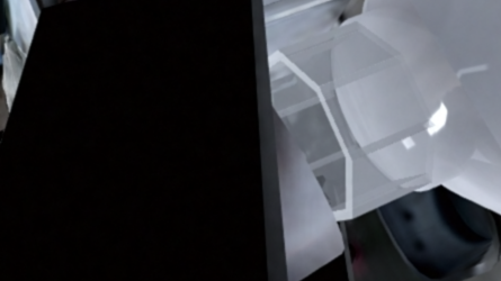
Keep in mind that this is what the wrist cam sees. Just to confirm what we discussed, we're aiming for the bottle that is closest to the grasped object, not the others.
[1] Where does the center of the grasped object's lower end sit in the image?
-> (276, 147)
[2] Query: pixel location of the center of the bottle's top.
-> (300, 137)
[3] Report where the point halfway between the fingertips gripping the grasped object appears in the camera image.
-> (205, 122)
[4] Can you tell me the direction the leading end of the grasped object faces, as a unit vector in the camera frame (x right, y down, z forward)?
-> [0.87, -0.48, 0.12]
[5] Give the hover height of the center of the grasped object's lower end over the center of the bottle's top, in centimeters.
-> 0.55
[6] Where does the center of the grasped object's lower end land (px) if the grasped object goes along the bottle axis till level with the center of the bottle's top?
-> (311, 133)
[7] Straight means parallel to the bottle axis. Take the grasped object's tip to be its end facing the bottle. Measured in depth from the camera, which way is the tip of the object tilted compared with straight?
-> Toward the camera
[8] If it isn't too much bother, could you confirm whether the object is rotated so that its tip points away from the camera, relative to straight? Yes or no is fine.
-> No
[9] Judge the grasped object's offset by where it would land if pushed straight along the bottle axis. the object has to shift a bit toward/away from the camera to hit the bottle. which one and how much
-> away, 4.2 mm
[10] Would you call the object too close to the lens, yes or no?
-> Yes
